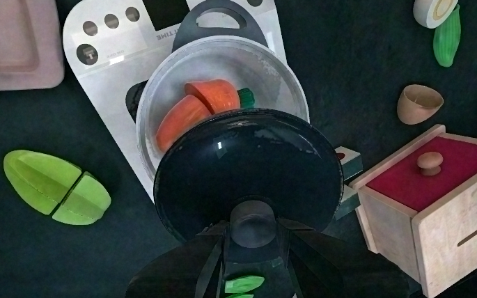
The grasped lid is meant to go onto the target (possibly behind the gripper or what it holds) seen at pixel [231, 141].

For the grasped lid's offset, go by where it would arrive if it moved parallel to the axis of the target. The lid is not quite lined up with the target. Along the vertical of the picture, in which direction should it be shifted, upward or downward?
Upward
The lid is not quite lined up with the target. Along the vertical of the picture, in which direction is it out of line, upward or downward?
Downward
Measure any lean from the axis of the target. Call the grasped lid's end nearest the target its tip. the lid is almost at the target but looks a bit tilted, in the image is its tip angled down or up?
its tip is angled up.
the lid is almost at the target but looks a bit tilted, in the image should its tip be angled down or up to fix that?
its tip should be angled down.
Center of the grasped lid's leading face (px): (250, 199)
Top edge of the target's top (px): (228, 34)
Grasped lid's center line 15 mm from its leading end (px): (252, 215)
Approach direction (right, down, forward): [-0.31, -0.45, 0.84]
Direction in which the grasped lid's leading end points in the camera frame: [-0.08, -0.66, 0.75]
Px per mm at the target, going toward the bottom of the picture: 1.5
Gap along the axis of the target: 26 mm
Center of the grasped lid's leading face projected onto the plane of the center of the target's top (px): (238, 184)
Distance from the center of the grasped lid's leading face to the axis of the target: 31 mm
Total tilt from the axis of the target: 19°
